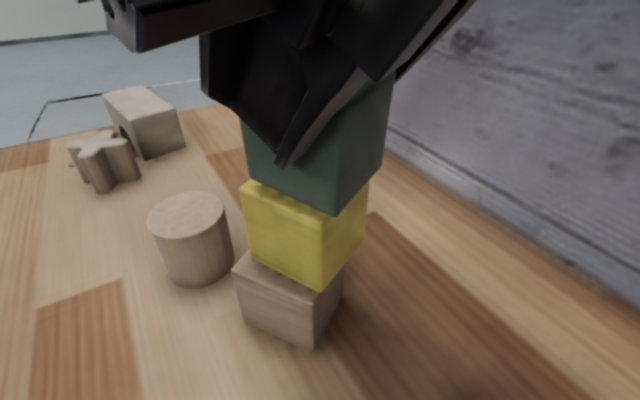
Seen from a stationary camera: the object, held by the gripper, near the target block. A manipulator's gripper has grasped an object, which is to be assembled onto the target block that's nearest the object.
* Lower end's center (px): (317, 171)
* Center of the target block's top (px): (306, 178)
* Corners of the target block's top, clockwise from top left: (236, 186), (295, 146), (372, 170), (321, 222)
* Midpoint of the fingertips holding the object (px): (301, 110)
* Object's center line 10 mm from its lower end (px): (317, 139)
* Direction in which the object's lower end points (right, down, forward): [-0.02, 0.75, 0.67]
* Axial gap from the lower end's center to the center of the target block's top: 3.7 mm
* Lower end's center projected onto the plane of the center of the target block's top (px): (317, 182)

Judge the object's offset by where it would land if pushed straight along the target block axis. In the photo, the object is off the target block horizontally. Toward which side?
The right side

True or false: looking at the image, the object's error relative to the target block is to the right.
True

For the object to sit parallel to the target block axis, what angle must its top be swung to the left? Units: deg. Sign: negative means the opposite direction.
1

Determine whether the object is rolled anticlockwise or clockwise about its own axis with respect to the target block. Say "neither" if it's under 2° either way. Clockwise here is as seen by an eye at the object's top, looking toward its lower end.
neither

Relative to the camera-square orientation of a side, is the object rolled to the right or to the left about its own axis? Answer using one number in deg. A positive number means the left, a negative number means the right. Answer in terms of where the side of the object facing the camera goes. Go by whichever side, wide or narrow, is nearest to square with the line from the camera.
34

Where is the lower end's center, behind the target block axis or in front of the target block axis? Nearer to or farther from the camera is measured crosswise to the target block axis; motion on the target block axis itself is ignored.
In front

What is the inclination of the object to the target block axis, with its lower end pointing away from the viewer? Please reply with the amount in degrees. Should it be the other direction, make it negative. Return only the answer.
4

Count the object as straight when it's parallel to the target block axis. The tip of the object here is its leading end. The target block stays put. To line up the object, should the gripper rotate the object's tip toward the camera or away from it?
Rotate the tip 4° toward the camera.
